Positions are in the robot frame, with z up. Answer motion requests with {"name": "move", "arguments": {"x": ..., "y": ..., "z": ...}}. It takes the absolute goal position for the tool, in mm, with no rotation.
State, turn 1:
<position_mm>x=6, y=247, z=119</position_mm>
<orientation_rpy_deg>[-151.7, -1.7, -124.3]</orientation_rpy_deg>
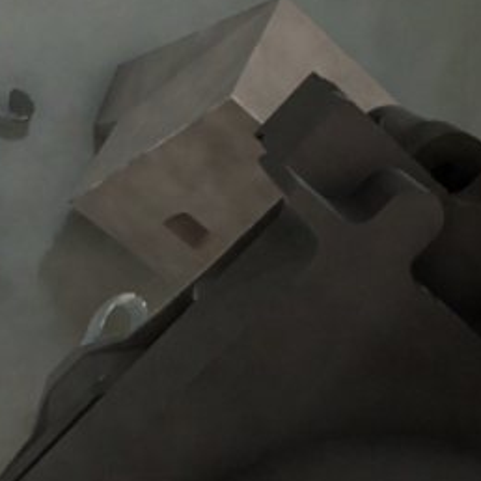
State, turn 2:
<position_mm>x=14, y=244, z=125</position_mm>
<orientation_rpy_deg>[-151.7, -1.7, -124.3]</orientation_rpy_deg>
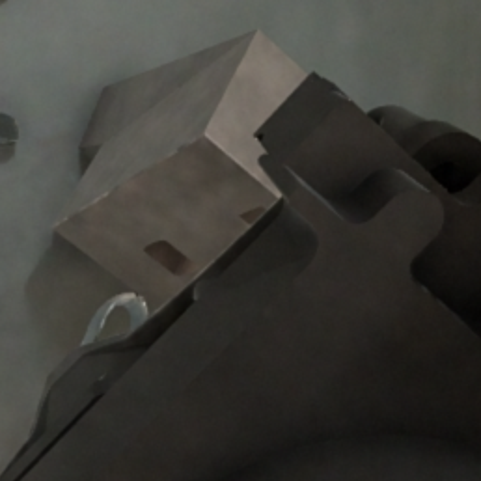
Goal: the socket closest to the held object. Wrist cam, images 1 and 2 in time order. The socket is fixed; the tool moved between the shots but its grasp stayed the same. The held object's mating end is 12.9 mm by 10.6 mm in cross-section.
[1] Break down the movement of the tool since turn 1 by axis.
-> x=8, y=-3, z=6
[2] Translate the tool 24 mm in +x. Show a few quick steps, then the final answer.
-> Now at x=14, y=244, z=125
Move by x=24, y=0, z=0
x: 14 + 24 = 38
y: 244 + 0 = 244
z: 125 + 0 = 125
=> {"name": "move", "arguments": {"x": 38, "y": 244, "z": 125}}
